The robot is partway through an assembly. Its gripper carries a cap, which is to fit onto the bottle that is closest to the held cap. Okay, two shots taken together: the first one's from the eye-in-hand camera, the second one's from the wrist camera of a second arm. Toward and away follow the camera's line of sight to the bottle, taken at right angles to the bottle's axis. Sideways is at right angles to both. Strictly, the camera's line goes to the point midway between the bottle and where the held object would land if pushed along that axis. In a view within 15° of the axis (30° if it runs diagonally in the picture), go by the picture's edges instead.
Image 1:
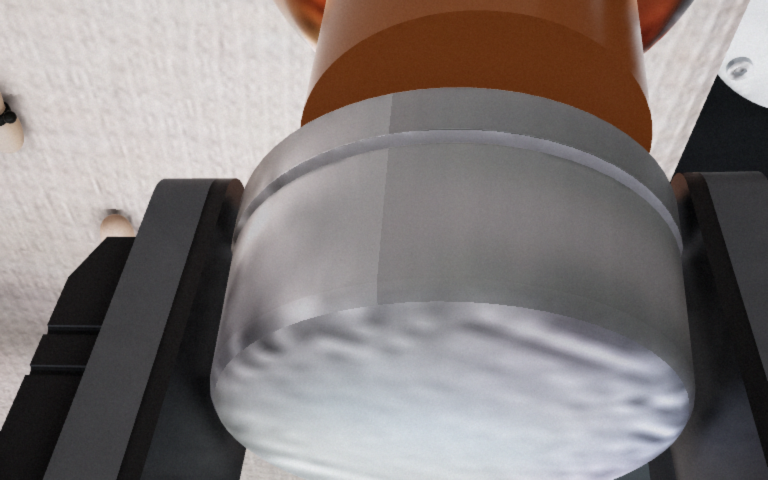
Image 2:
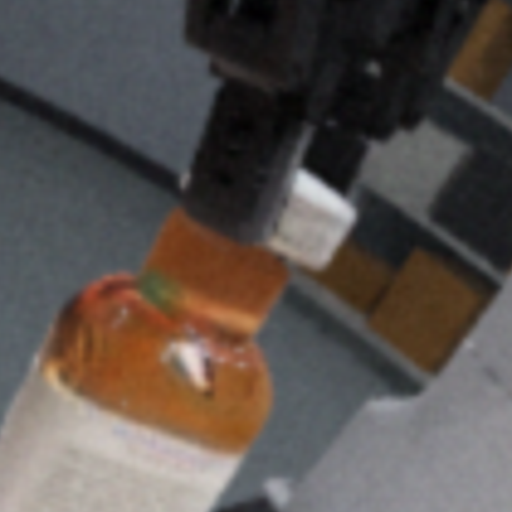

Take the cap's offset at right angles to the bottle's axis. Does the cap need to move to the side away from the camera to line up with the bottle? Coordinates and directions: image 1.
No

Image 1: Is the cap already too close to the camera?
No

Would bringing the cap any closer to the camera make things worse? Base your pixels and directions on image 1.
No

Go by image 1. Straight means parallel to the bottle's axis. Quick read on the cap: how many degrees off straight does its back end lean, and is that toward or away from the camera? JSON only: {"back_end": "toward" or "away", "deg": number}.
{"back_end": "away", "deg": 2}

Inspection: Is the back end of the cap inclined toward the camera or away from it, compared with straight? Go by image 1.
The back end is inclined 2° away from the camera.

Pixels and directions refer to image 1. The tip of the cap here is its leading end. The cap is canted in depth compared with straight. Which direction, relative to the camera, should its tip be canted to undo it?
Away from the camera

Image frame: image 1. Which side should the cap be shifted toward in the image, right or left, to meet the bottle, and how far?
Right, 1.7 mm

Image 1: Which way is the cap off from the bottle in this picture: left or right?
left

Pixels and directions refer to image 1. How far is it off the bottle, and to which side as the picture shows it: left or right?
1.7 mm to the left
